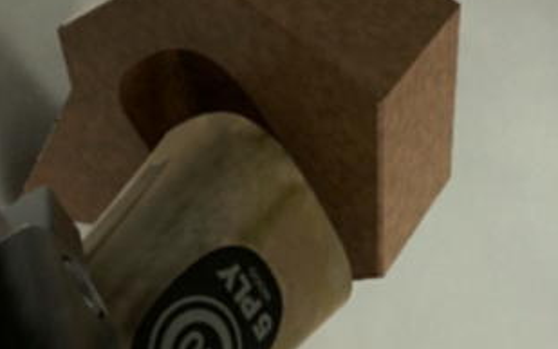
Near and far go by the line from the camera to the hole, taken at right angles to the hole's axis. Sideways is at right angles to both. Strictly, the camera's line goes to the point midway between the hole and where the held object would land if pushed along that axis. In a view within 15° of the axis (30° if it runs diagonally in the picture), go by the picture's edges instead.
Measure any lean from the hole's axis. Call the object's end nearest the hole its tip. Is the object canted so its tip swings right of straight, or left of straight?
Right

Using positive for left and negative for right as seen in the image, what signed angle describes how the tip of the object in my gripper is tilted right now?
-3.3°

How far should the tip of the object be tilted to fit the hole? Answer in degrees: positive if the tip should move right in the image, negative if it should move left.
-3.3°

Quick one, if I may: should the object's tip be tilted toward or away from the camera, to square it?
Toward

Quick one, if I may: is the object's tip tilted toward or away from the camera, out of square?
Away

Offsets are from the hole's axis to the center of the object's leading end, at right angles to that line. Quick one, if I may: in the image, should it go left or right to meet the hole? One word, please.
left

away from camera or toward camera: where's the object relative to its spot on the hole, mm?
toward camera, 7.0 mm

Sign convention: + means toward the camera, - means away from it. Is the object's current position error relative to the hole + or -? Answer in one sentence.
The error is +.
